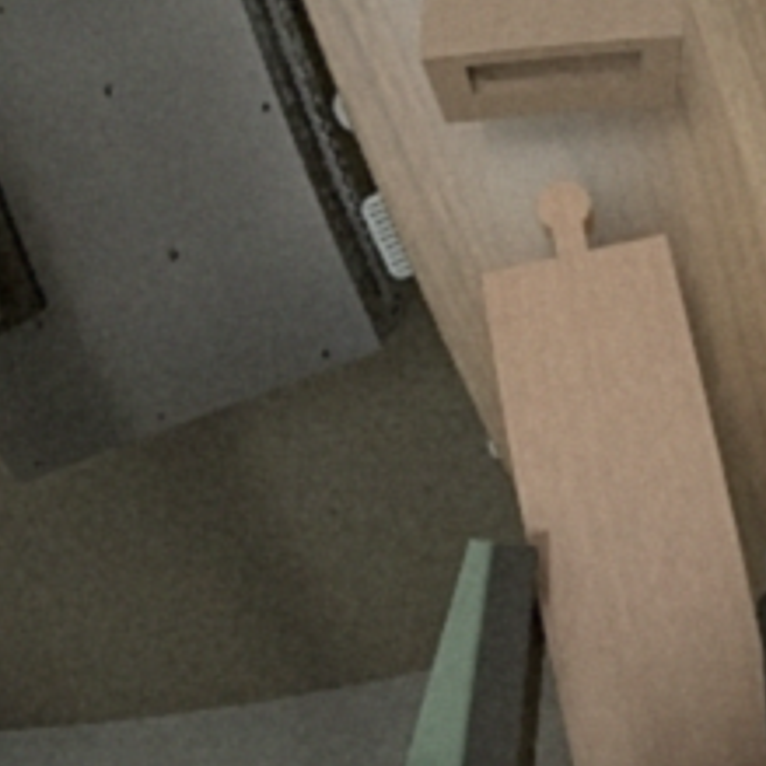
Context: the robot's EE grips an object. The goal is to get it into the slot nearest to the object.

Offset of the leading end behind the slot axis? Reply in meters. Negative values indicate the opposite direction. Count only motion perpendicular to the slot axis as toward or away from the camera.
0.000

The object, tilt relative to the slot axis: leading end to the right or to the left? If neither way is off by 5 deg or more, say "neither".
left

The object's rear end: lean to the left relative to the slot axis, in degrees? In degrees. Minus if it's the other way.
-7

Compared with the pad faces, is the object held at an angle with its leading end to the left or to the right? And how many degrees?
11 deg left

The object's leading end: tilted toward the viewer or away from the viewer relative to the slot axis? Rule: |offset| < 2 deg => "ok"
ok

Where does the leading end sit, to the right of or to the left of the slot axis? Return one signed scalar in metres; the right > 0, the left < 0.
0.000

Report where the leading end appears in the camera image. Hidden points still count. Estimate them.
(561, 191)

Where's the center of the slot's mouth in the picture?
(555, 72)

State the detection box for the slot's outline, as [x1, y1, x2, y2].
[464, 50, 642, 95]

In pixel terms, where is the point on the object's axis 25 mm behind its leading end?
(583, 298)

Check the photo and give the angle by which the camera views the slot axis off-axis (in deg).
56

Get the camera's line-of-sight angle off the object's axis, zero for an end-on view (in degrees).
63

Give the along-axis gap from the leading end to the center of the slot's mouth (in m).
0.031

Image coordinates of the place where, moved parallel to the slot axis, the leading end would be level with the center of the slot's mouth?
(554, 72)

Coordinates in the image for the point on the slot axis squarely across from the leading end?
(562, 191)
